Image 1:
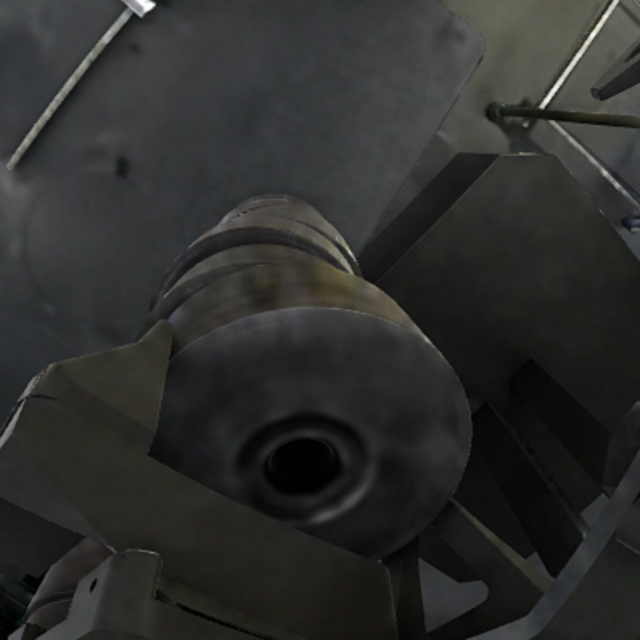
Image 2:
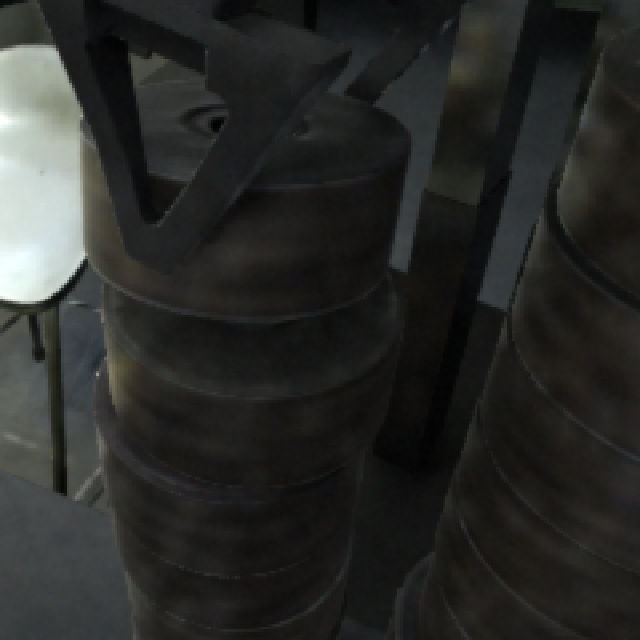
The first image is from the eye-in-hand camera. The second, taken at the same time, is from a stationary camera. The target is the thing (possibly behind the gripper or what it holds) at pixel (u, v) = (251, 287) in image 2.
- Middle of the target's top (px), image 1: [258, 395]
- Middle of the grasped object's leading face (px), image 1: [287, 399]
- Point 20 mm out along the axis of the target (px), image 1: [254, 421]
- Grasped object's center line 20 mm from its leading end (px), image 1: [294, 431]
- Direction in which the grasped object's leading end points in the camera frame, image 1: [-0.14, -0.15, 0.98]
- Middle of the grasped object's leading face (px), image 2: [234, 241]
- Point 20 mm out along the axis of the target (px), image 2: [253, 235]
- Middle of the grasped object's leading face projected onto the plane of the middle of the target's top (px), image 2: [234, 269]
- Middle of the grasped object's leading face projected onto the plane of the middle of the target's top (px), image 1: [288, 386]
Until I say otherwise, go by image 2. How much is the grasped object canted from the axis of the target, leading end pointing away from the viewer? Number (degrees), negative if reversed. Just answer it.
-8
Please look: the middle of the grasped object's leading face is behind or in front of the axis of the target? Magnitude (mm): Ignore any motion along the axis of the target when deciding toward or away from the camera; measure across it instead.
10 mm behind
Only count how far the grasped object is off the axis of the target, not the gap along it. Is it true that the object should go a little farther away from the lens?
No
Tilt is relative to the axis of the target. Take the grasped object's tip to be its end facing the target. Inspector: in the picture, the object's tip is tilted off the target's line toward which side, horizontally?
Left
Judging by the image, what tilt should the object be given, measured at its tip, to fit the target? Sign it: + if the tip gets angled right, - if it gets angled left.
3°
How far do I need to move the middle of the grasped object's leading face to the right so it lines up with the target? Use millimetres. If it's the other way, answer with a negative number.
6
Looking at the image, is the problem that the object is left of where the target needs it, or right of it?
It's left of it.
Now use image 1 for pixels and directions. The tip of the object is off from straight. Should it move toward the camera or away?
away
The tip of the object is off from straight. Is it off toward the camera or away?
toward
